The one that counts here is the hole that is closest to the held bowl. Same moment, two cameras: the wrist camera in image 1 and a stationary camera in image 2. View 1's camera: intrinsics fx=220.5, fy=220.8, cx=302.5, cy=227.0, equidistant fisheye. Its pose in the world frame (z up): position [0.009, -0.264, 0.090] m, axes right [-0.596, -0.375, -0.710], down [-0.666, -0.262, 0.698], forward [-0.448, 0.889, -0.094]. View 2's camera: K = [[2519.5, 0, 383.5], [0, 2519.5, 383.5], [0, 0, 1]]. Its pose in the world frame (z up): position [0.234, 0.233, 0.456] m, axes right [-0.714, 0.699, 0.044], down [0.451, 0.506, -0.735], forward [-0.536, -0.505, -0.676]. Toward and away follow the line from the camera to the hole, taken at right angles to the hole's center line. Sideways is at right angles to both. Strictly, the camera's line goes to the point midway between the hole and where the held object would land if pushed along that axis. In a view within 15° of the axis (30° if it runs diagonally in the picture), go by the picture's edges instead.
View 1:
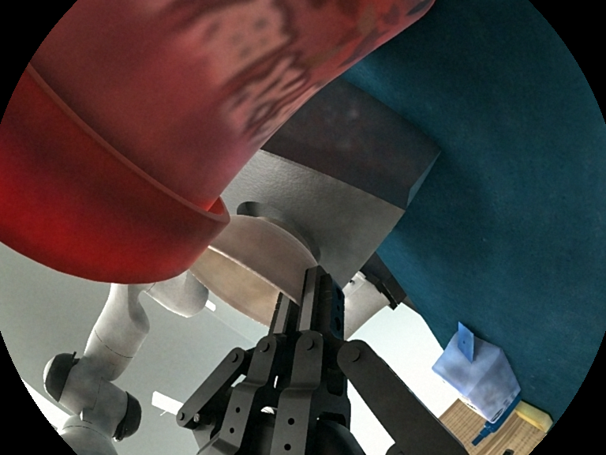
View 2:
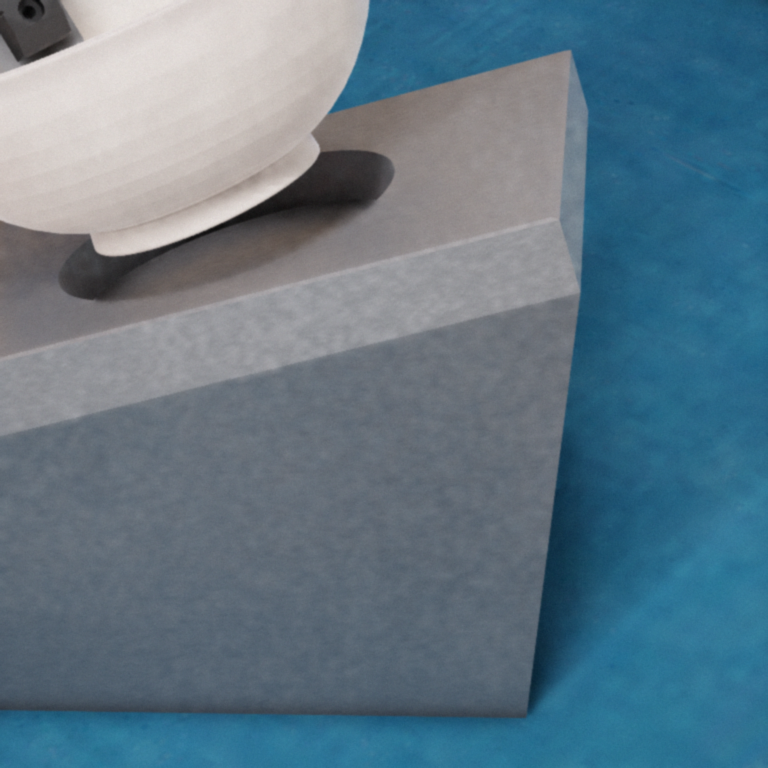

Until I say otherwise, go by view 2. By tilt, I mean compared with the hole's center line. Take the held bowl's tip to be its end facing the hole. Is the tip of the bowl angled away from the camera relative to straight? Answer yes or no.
no
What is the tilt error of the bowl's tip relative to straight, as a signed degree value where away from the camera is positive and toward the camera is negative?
-3°
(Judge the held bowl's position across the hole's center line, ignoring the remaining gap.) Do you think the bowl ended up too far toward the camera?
No
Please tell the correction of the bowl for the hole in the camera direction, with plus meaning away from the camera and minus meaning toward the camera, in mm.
-6.1 mm
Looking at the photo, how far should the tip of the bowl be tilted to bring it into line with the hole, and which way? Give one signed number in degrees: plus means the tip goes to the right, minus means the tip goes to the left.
-5°
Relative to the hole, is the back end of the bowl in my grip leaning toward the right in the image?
No
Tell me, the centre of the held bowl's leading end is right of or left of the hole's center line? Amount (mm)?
Left, 2.4 mm
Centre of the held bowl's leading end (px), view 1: x=279, y=243
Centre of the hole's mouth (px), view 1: x=277, y=238
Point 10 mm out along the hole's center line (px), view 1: x=270, y=247
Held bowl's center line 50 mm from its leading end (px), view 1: x=245, y=296
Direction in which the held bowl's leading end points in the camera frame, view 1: [0.42, -0.69, 0.59]
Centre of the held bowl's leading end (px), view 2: x=208, y=198
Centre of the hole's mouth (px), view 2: x=227, y=222
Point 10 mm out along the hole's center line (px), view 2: x=213, y=181
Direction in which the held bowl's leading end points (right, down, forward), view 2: [0.38, 0.87, 0.31]
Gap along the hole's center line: 4.9 mm
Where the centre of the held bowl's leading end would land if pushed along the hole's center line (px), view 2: x=214, y=218
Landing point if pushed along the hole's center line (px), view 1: x=282, y=238
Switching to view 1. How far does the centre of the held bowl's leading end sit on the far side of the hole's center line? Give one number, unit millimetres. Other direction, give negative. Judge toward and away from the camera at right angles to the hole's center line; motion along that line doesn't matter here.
-5.1
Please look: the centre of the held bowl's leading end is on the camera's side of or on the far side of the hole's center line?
Camera's side
